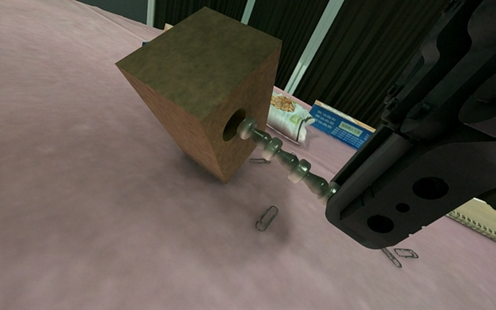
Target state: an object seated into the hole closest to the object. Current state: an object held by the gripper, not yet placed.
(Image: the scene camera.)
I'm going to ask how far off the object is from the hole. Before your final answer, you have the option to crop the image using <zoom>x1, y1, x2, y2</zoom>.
<zoom>200, 90, 340, 230</zoom>
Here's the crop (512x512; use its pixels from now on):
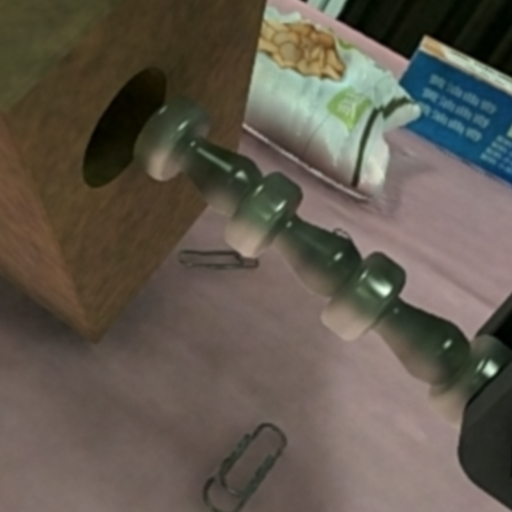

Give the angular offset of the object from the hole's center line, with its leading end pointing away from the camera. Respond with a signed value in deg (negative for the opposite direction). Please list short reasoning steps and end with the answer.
If it were straight, the object would be seen about 70° from end-on
It's seen about 71° from end-on
Its back end leans 71 - 70 = 1° farther from the camera, so its leading end points closer to the camera
Answer: -1

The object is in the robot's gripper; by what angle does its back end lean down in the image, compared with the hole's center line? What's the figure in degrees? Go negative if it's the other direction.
+5

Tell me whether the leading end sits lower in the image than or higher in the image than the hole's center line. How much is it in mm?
2.4 mm higher

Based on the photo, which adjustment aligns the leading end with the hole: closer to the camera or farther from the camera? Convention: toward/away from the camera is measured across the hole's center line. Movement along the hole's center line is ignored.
Closer

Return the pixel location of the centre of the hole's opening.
(126, 129)

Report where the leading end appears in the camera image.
(157, 127)

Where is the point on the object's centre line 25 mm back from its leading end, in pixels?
(304, 240)

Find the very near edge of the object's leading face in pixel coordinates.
(145, 119)

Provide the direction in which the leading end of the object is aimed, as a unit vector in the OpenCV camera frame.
[-0.76, -0.62, 0.19]

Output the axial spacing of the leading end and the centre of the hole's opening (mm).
1.8

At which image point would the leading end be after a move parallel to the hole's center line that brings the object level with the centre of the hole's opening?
(147, 121)

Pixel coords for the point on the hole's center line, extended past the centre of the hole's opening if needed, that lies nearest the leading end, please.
(137, 136)
